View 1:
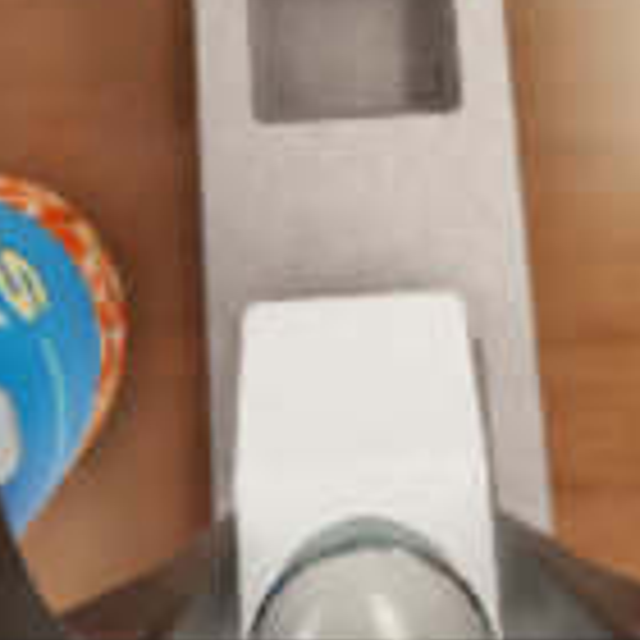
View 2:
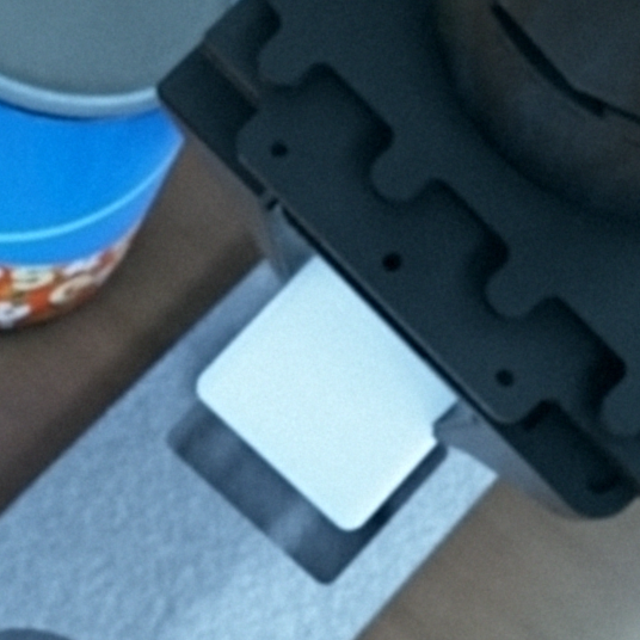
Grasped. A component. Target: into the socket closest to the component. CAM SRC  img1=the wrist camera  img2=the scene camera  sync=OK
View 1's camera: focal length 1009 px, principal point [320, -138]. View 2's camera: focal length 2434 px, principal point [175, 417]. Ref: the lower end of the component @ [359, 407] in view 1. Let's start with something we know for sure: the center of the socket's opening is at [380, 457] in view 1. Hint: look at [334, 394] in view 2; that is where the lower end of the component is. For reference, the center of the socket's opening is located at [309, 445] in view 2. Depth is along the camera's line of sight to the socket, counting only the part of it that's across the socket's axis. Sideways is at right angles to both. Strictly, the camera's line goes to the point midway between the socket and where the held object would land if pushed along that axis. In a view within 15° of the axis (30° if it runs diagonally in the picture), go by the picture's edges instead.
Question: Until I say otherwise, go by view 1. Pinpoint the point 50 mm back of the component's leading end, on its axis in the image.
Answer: [368, 584]
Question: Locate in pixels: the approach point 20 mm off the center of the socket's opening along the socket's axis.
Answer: [380, 510]
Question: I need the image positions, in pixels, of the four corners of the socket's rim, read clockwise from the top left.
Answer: [262, 343], [483, 332], [503, 577], [273, 587]
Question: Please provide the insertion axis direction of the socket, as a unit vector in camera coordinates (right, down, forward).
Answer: [0.05, 0.18, 0.98]
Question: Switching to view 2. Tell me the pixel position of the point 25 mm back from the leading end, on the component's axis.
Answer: [378, 342]
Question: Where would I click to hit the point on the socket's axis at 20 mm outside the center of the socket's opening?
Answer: [346, 397]
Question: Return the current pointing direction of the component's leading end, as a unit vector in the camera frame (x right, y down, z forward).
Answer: [-0.23, 0.34, 0.91]
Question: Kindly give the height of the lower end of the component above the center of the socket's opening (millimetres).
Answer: 3.2 mm
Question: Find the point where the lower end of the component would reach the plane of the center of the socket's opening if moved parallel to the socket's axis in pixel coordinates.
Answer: [328, 402]
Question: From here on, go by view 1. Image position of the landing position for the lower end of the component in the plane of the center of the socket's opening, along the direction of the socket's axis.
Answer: [359, 401]
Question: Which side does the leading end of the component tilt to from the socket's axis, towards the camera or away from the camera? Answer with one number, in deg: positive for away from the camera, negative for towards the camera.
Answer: -4
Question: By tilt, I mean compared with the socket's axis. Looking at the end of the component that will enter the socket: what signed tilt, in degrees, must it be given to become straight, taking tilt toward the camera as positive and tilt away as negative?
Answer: -4°
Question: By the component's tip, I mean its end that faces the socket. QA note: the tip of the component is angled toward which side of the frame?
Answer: Left
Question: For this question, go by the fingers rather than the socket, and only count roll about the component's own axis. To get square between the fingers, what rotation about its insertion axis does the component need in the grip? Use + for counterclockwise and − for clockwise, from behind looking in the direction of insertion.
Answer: -3°
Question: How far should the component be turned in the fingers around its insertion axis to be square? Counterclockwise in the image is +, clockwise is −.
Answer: -3°
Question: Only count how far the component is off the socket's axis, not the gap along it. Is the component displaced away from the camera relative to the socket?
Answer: No
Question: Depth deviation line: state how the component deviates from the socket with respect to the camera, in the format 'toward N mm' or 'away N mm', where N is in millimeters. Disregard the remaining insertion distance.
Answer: toward 8.9 mm
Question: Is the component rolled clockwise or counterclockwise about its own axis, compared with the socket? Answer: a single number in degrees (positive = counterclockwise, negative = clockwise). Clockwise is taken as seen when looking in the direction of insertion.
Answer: 0
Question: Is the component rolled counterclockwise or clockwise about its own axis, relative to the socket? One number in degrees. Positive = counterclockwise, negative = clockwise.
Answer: 0
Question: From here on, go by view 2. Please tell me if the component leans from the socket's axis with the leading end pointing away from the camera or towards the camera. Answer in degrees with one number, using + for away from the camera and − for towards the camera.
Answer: 5
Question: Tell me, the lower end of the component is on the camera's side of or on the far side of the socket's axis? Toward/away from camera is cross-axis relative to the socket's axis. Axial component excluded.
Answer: Far side
